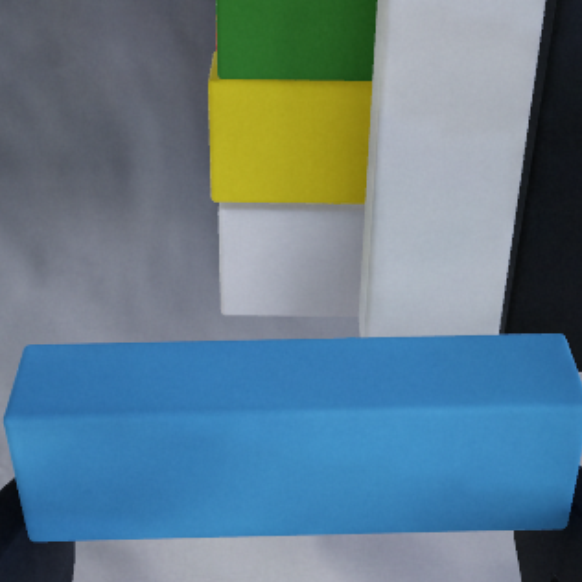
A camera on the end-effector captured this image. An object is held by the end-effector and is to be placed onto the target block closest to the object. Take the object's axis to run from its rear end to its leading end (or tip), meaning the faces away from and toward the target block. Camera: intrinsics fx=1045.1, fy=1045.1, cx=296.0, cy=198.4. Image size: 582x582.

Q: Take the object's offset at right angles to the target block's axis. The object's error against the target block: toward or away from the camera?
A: Away

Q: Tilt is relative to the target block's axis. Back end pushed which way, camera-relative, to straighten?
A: Toward the camera.

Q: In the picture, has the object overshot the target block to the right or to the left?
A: It has overshot to the right.

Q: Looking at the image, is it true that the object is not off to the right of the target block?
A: No
